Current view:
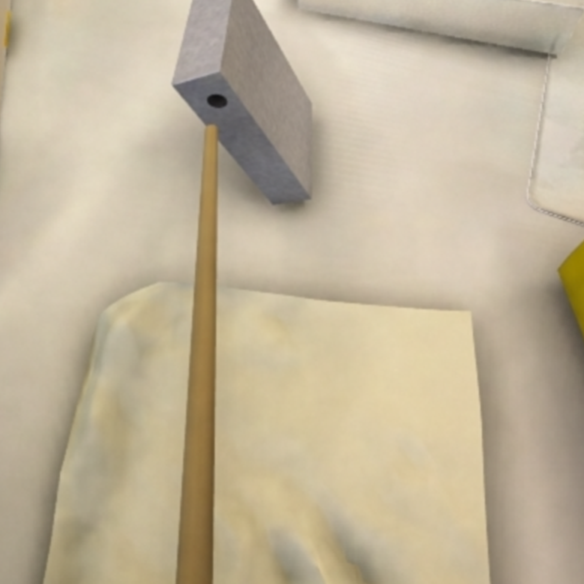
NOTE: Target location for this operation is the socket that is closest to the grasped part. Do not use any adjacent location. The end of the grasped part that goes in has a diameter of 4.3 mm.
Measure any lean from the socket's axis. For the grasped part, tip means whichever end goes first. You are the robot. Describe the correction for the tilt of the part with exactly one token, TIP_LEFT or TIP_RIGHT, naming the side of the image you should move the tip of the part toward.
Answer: TIP_RIGHT
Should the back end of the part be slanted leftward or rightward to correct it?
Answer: It should be slanted leftward.
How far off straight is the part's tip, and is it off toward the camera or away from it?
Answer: 9.9°, away from the camera
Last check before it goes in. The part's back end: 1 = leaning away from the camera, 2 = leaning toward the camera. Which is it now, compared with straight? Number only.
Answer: 2
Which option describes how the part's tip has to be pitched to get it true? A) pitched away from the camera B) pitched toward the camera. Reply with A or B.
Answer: B
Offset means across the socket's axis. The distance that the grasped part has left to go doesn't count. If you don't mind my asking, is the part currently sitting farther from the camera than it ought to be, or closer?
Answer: farther
